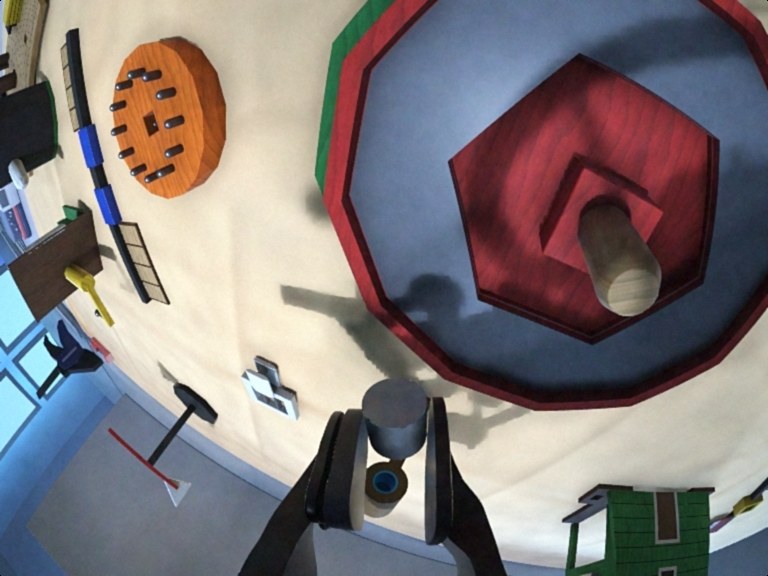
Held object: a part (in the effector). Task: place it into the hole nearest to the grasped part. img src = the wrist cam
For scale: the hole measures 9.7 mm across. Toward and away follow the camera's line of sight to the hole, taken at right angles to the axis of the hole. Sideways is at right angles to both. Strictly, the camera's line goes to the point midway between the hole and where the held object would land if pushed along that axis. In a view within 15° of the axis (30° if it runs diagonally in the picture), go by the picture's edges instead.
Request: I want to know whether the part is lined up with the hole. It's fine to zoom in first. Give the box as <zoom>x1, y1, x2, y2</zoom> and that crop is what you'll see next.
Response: <zoom>350, 390, 470, 510</zoom>
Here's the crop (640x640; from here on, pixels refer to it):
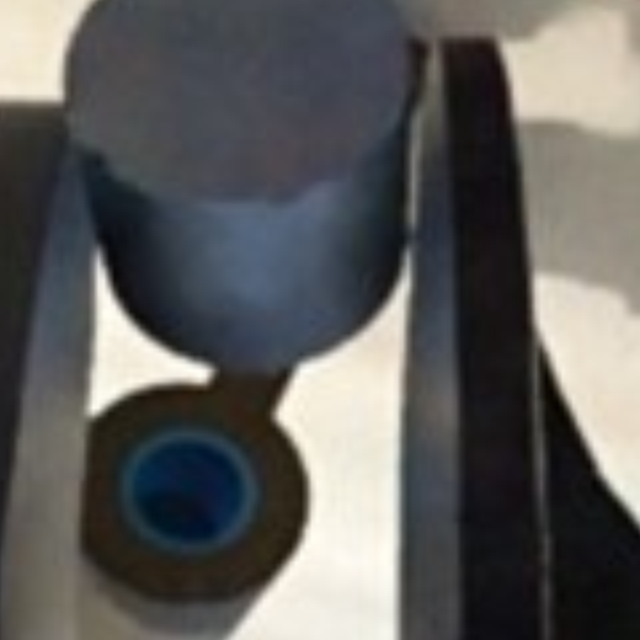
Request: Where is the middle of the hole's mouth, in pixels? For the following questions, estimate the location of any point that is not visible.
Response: (188, 490)
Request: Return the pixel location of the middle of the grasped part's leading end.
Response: (267, 360)
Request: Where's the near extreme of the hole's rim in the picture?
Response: (164, 536)
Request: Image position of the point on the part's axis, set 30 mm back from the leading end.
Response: (243, 134)
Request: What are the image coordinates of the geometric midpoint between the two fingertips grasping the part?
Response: (255, 91)
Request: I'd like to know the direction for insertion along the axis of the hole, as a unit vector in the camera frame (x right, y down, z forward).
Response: [-0.13, 0.76, 0.63]
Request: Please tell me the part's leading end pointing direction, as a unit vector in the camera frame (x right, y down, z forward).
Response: [0.08, 0.83, 0.54]
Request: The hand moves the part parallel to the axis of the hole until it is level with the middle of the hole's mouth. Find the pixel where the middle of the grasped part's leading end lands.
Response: (209, 473)
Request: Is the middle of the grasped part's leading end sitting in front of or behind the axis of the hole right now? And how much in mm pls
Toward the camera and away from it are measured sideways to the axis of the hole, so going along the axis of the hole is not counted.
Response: behind, 2.3 mm
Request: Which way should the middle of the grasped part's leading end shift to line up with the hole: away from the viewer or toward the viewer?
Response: toward
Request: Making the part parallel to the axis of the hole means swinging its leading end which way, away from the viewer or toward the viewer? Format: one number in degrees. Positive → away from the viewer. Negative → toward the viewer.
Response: +0.8
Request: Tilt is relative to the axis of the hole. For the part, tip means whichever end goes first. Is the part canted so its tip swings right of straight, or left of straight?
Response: Right
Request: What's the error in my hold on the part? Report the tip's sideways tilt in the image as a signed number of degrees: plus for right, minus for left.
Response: 13.9°
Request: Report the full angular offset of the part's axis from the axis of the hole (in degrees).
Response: 14.0°
